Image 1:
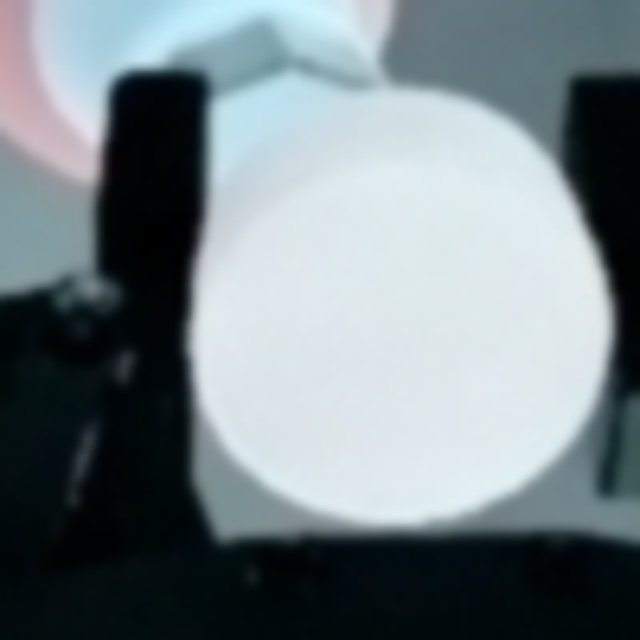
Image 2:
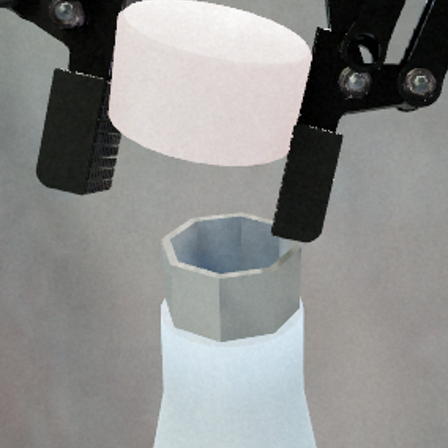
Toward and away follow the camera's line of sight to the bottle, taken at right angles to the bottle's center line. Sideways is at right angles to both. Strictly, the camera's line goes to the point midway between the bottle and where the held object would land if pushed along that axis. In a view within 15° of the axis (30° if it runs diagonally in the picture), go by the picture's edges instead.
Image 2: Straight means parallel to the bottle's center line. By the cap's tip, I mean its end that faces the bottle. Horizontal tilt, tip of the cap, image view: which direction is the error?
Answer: Left
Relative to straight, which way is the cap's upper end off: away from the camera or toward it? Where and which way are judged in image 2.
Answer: Its upper end is off toward the camera.
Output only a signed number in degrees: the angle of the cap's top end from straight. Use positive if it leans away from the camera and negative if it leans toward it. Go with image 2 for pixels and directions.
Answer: -2
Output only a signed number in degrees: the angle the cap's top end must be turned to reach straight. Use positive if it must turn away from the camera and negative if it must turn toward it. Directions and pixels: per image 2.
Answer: 2
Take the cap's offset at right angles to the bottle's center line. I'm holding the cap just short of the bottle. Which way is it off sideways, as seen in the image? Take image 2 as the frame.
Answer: Left.
